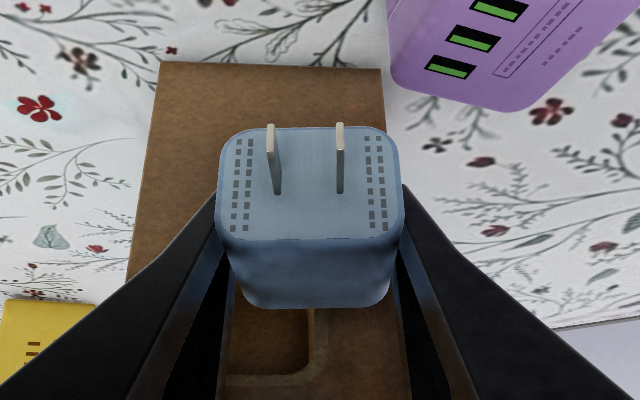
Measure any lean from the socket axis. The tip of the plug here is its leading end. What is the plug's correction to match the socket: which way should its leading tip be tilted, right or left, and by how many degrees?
Left, 6 degrees
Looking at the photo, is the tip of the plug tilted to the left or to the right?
To the right.
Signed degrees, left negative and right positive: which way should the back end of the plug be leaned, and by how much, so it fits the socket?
+6°
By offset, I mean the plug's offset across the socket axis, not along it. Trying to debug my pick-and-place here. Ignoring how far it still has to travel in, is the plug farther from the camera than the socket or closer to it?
Farther
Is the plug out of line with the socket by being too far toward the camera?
No
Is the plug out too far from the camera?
Yes
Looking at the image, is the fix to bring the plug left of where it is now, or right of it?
The fix is to bring it left.
